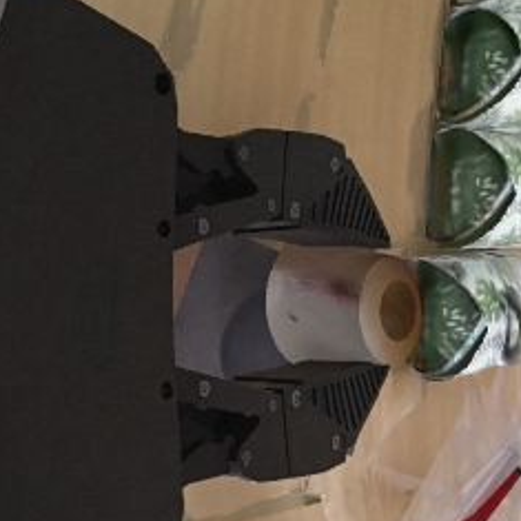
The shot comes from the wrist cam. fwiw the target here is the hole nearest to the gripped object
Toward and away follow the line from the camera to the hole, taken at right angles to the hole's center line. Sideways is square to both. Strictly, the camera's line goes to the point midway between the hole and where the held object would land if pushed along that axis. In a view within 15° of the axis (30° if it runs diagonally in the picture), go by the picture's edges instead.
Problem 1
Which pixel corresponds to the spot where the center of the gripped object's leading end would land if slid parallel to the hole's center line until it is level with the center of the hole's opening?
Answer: (291, 292)

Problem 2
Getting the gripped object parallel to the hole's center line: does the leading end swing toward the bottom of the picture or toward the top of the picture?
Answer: Up

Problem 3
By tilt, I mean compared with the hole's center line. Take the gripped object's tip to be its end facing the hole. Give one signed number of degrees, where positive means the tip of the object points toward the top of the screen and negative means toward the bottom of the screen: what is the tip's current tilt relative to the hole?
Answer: -17

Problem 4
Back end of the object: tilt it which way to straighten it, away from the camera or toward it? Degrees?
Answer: Toward the camera, 12°

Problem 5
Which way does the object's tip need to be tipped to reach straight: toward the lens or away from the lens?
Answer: Away from the lens, by 12°.

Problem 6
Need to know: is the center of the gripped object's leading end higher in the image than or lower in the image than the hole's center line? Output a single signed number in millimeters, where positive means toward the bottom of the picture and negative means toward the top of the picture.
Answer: -24

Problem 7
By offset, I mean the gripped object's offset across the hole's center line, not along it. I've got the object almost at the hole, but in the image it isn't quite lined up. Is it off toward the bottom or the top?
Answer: top

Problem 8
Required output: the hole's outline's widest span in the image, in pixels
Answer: 126 px

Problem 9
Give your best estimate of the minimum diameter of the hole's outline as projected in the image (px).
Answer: 109 px

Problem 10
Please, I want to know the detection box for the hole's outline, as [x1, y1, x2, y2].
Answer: [220, 285, 332, 409]

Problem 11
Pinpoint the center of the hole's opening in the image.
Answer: (278, 348)

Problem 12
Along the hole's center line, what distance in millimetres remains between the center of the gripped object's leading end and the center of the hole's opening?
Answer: 21 mm

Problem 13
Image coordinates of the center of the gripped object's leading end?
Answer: (313, 301)

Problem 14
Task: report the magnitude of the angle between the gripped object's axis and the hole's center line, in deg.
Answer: 21°

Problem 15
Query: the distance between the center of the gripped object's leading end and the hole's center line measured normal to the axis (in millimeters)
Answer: 25 mm
